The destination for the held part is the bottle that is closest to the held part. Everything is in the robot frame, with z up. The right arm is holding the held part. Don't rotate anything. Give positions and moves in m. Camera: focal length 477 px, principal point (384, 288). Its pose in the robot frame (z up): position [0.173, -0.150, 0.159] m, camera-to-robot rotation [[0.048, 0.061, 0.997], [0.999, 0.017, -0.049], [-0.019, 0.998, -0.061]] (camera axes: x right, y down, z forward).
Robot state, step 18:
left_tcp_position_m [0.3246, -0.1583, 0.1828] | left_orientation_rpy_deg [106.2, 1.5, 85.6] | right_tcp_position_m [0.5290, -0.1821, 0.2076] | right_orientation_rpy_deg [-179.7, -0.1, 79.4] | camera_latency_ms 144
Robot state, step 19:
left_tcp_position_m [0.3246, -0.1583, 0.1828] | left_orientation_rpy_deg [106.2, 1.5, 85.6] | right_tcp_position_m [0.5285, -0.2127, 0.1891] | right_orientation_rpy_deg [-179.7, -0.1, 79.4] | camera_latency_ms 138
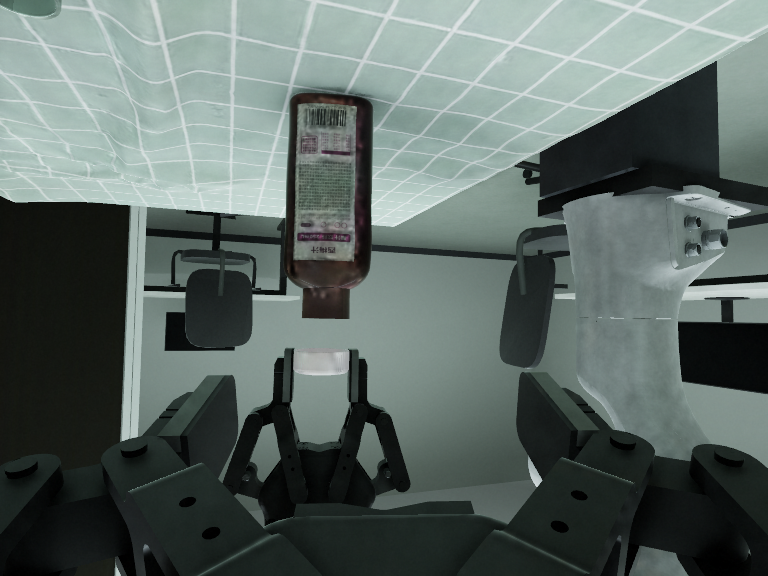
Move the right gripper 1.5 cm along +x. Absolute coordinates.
[0.5435, -0.2127, 0.1891]
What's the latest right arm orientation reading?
[-179.7, -0.1, 79.4]
